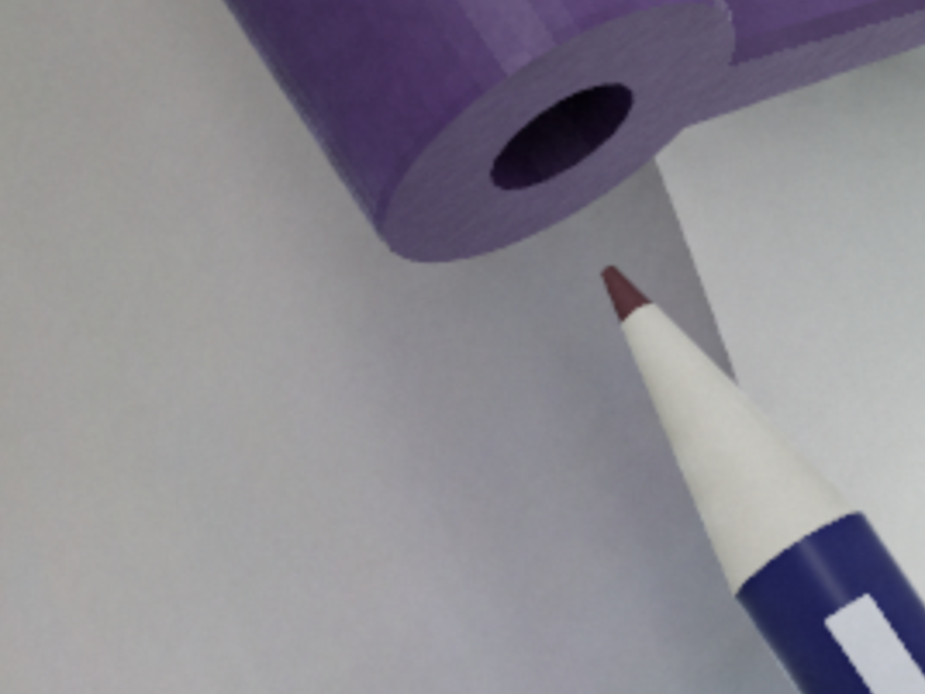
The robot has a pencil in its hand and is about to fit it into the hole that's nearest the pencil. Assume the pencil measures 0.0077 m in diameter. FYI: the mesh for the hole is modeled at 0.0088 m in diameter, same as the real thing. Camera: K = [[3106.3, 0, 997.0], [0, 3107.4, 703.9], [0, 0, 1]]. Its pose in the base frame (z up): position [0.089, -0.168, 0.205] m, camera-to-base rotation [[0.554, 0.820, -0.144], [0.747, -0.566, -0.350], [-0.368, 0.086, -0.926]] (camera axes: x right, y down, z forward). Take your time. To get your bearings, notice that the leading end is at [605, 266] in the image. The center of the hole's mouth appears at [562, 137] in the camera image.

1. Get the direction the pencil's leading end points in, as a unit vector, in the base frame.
[-1.00, 0.01, 0.04]

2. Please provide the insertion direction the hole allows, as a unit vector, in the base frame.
[-1.00, 0.00, 0.00]

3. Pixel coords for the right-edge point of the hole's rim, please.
[633, 90]

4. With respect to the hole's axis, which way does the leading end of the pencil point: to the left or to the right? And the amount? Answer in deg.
0°

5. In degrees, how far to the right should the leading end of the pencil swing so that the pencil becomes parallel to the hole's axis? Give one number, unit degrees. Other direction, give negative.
0

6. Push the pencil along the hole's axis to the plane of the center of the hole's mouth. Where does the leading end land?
[511, 126]

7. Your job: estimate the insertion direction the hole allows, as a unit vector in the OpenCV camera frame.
[-0.55, -0.82, 0.14]

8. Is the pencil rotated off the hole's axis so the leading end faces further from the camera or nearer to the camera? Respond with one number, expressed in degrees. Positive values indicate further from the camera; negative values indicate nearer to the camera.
-2

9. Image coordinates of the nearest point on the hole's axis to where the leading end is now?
[654, 273]

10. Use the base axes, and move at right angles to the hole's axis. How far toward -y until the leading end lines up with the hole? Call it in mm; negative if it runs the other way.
0.1

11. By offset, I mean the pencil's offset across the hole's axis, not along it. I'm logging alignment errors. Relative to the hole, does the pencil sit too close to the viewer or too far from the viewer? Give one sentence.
It sits too close to the viewer.

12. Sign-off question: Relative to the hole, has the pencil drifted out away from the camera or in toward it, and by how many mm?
In toward the camera, 5.1 mm

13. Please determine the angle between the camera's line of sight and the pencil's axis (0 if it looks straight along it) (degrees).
73

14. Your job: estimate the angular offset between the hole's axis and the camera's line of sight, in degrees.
69

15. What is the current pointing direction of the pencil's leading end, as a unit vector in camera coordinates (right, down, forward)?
[-0.56, -0.82, 0.10]

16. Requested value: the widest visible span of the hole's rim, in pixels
165

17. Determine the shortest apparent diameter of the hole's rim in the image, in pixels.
62

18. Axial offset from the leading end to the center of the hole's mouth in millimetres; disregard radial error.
8.9 mm
